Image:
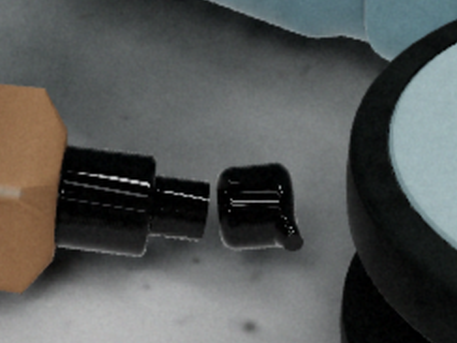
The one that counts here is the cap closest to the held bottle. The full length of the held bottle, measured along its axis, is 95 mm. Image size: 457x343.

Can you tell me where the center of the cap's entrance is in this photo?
[219, 209]
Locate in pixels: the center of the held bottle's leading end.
[204, 211]
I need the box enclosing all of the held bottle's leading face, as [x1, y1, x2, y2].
[198, 181, 210, 241]
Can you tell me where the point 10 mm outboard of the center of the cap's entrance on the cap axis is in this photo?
[164, 214]
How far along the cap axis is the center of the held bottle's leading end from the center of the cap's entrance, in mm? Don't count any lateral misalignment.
2.9 mm
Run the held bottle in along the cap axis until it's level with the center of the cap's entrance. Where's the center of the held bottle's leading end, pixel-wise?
[220, 209]
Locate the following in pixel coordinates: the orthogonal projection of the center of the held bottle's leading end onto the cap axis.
[203, 210]
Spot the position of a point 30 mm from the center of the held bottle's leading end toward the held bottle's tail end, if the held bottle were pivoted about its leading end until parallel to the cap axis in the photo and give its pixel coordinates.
[49, 224]
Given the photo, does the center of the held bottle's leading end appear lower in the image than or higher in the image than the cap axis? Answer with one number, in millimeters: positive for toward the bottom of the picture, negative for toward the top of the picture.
0.1
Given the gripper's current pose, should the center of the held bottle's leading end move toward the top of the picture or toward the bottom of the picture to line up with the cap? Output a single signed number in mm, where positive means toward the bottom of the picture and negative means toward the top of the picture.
-0.1
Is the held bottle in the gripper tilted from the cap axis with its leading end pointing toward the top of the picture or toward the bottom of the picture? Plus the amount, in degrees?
down, 12 deg
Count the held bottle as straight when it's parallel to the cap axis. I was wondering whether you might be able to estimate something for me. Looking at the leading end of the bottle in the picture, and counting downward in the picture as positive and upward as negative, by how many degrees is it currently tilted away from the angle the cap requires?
+12°
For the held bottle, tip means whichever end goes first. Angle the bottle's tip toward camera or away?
toward
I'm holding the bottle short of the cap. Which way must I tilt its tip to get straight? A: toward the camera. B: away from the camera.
A
